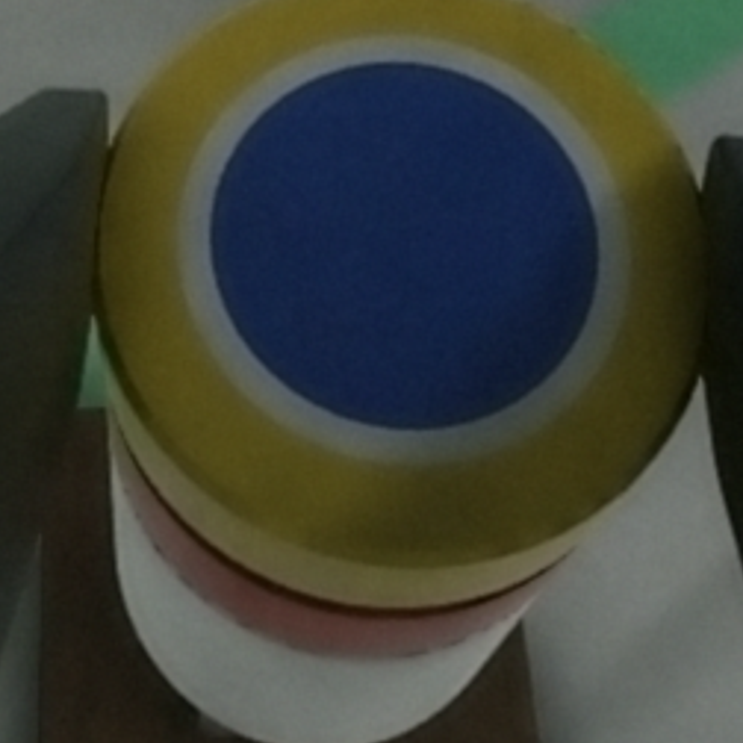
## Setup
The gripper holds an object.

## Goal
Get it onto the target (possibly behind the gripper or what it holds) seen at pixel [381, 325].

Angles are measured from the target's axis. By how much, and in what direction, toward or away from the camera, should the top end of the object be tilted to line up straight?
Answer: 2° away from the camera

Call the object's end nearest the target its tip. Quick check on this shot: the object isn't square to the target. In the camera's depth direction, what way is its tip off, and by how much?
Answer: Away from the camera, 2°

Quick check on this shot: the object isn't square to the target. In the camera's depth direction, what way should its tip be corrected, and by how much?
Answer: Toward the camera, 2°
